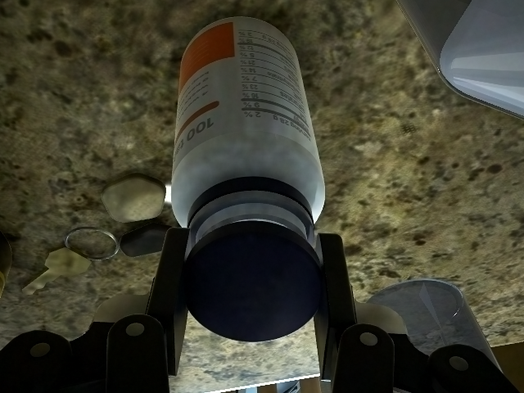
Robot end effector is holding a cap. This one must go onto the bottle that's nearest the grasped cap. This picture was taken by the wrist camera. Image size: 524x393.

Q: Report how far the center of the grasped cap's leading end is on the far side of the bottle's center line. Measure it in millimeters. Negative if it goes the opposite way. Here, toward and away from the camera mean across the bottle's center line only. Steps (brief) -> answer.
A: Leading end at (253, 277), bottle at (252, 252)
Gap along the axis ≈ 9.4 mm
Pushed straight on, it lands at (251, 251)
Its miss has a component of 1.4 px to the near side
Scale that way ≈ 2.2 px/mm
Offset = 1.4 / 2.2 = 0.6 mm
Answer: -0.6
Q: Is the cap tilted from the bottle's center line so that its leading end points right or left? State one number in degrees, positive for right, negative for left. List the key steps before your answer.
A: Leading end at (253, 277)
10 mm back along its center line: (252, 301)
If it were straight, that would be at (255, 307)
The difference has a component of 2.2 px left
At about 3.77 px/mm, that's 2.2 / 3.77 = 0.6 mm
Its rear end leans asin(0.6 / 10) = 3° that way, so its leading end points right
Answer: +3
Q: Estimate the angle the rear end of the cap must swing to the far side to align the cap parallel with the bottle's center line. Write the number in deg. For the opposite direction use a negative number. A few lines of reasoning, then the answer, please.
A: If it were straight, the cap would be seen about 53° from end-on
It's seen about 40° from end-on
Its rear end leans 53 - 40 = 13° to the near side, so its leading end points to the far side
Answer: +13
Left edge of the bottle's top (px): (195, 256)
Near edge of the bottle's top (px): (249, 213)
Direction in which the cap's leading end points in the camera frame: [0.00, -0.52, 0.86]
